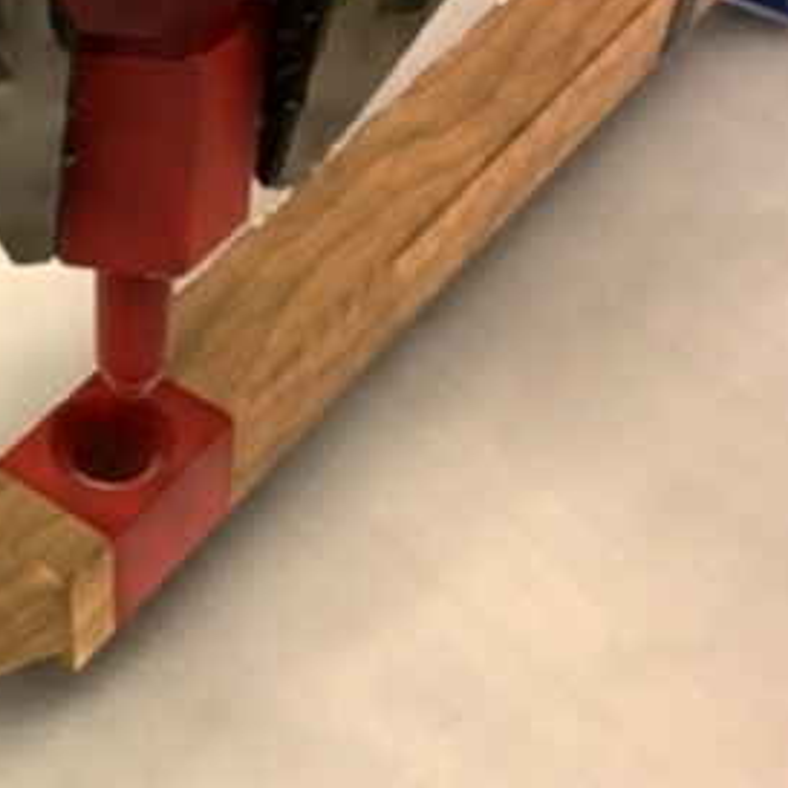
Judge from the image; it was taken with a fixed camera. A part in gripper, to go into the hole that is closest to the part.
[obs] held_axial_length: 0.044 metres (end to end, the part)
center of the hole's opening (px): (112, 438)
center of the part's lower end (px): (131, 390)
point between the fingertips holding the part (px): (138, 179)
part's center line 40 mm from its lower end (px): (140, 22)
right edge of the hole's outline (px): (170, 438)
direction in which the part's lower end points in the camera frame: [0.00, 0.63, 0.77]
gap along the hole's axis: 10 mm
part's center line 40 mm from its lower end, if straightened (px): (130, 17)
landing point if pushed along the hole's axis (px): (131, 458)

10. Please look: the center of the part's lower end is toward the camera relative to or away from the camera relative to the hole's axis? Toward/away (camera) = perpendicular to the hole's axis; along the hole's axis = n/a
toward

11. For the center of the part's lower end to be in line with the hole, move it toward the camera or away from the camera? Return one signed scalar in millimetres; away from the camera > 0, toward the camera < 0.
3
